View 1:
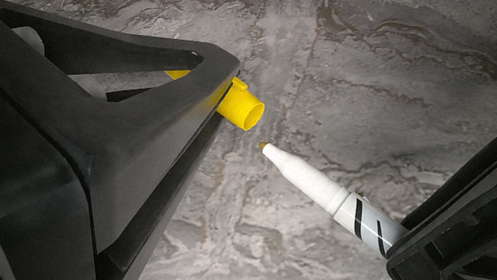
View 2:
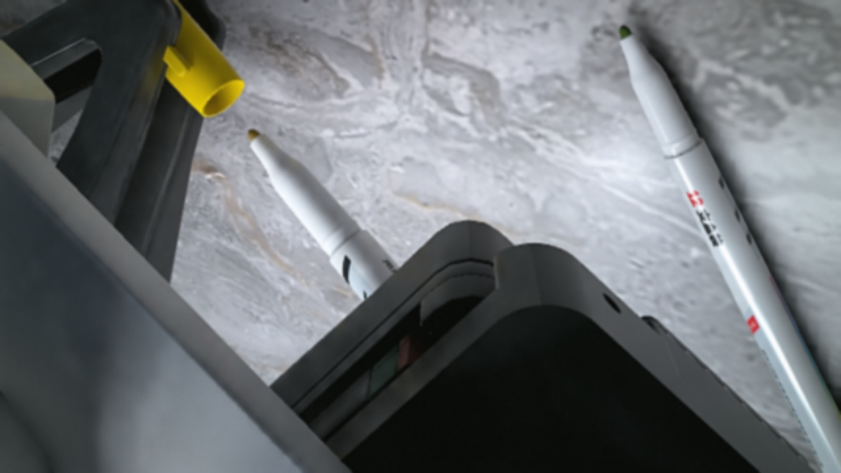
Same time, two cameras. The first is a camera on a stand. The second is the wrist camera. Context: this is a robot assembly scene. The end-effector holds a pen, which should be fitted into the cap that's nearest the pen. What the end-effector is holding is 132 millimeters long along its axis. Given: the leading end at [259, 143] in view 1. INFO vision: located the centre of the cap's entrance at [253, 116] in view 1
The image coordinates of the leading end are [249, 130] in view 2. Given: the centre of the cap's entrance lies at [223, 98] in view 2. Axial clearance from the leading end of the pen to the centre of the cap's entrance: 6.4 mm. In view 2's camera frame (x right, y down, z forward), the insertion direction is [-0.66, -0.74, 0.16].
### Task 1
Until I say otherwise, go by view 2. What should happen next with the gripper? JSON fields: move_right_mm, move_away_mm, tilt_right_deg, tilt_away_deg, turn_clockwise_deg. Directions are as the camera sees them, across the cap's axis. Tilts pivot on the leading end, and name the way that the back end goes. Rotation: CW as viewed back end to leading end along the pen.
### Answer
{"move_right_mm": 0.3, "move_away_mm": -6.1, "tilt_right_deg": 1, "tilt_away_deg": 1, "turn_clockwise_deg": 0}
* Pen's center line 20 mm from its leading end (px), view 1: [308, 179]
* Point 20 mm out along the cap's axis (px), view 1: [302, 151]
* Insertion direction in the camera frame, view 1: [-0.74, -0.57, 0.36]
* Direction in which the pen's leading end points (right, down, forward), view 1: [-0.74, -0.55, 0.38]
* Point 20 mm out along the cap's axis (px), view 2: [286, 170]
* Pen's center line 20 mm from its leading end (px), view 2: [309, 200]
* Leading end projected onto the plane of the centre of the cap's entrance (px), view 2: [230, 108]
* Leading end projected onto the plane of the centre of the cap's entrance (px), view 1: [245, 132]
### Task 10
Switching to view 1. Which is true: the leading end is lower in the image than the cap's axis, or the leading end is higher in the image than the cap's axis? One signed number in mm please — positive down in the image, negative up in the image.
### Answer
5.8
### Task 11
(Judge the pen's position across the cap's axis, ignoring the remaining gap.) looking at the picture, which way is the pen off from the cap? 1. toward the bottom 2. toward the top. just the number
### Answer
1
